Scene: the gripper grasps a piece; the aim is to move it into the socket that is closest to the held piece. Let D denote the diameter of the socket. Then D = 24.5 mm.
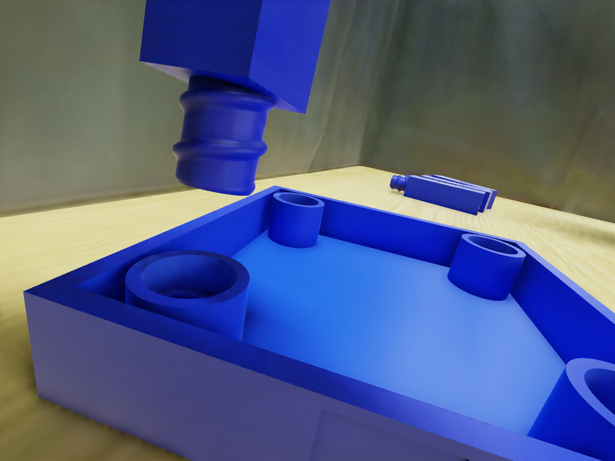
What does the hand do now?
Swing the piece's top 5° left and 6° towards the camera, pivoting on its bottom. Move the piece 4.5 mm left and 5.4 mm towards the camera. Then guide it straight in.

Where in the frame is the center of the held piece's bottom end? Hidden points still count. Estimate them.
(215, 187)

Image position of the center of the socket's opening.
(191, 274)

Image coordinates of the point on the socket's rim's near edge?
(188, 299)

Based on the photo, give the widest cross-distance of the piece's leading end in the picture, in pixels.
80

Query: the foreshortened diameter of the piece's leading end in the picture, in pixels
10

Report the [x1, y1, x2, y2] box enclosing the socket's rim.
[141, 254, 237, 298]

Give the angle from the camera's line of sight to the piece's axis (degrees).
82

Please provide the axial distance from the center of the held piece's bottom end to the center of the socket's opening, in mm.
23.7

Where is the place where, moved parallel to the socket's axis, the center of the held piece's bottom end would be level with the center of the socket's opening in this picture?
(209, 265)

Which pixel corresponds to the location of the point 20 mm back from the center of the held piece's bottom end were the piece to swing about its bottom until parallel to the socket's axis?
(221, 108)
